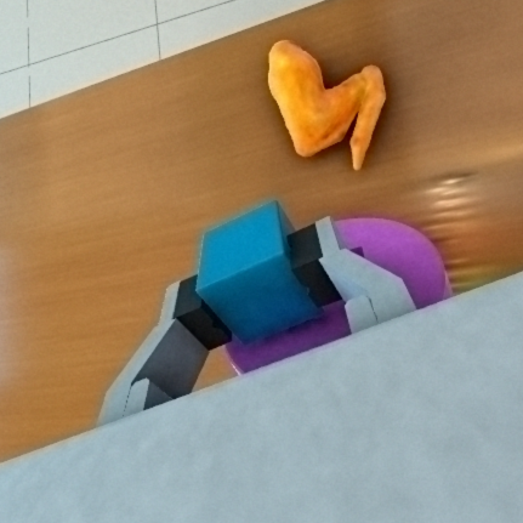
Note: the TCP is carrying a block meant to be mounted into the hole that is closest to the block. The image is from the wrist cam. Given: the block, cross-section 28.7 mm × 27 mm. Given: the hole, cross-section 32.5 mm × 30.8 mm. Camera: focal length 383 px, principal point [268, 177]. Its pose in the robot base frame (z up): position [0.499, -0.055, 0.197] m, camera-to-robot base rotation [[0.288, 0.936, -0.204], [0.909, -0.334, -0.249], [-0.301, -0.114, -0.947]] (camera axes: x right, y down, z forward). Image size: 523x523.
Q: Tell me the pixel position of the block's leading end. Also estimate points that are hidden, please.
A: [280, 298]
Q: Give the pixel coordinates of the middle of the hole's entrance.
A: [323, 284]
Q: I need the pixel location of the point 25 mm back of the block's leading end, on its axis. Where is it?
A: [244, 249]
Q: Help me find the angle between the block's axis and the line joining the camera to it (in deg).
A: 47°
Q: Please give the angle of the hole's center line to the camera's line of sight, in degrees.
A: 52°
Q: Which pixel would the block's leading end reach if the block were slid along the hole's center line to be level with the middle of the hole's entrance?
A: [285, 308]
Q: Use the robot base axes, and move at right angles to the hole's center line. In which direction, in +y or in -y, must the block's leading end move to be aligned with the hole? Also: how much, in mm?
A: +y, 14.0 mm
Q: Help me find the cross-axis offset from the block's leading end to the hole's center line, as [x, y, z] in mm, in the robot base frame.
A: [-3.9, 14.0, -6.0]
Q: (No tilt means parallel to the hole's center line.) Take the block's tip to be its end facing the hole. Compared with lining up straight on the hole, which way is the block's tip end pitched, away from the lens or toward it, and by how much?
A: Away from the lens, 7°
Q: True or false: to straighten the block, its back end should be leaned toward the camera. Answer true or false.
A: false
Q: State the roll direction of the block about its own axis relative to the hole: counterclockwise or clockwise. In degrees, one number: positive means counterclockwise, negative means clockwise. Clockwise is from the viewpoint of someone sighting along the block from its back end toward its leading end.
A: +6
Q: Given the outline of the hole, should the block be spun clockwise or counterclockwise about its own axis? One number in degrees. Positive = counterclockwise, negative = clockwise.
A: -6
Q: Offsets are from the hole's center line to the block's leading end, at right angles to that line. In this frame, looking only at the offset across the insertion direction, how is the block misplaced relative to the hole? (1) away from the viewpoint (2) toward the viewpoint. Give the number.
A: 2
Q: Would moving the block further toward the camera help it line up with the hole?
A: No
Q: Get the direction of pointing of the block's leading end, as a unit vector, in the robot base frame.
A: [0.75, 0.05, -0.66]
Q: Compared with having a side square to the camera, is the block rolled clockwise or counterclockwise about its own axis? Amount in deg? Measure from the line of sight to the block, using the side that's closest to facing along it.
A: clockwise, 22°
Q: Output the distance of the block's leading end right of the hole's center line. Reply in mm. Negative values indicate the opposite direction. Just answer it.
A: -15.5
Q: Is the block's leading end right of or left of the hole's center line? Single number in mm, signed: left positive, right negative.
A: +15.5
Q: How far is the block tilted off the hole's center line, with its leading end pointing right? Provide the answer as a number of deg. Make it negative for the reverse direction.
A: +6
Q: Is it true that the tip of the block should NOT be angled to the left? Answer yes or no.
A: no
